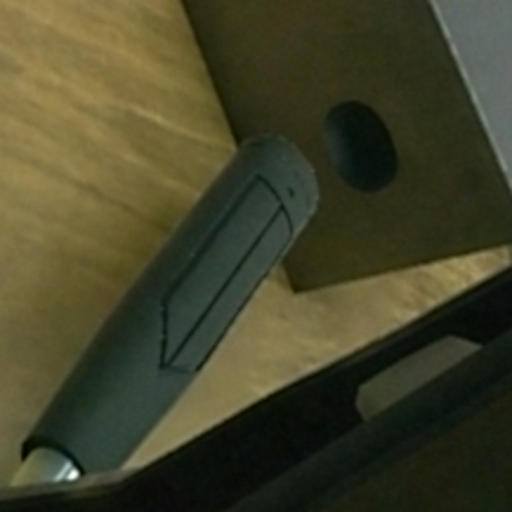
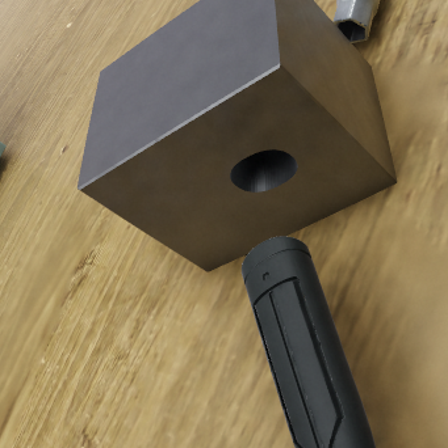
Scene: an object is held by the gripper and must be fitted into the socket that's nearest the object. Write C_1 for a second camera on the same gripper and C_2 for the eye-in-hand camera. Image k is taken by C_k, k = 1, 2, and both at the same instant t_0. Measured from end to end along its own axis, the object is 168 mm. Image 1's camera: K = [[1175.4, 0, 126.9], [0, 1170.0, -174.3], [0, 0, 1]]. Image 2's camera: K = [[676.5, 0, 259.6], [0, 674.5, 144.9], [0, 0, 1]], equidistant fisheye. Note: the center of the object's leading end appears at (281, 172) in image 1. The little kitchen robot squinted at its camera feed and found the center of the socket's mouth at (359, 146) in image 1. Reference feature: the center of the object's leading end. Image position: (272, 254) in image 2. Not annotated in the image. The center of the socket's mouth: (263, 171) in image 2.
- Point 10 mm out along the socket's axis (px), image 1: (340, 159)
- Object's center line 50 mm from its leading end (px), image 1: (163, 327)
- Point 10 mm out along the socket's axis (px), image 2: (265, 200)
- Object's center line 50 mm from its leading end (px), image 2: (326, 423)
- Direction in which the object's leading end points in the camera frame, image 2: [-0.22, -0.63, 0.74]
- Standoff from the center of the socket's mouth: 0.0229 m
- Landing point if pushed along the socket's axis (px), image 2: (269, 186)
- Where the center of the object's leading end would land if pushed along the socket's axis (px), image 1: (329, 141)
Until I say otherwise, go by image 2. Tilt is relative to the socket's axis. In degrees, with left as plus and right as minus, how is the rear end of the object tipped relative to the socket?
-11°
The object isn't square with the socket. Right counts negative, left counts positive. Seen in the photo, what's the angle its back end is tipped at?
-11°
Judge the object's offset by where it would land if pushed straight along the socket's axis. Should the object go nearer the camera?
Yes
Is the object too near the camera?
No
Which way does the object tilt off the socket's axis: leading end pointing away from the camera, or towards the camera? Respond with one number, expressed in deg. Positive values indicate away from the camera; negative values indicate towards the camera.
6
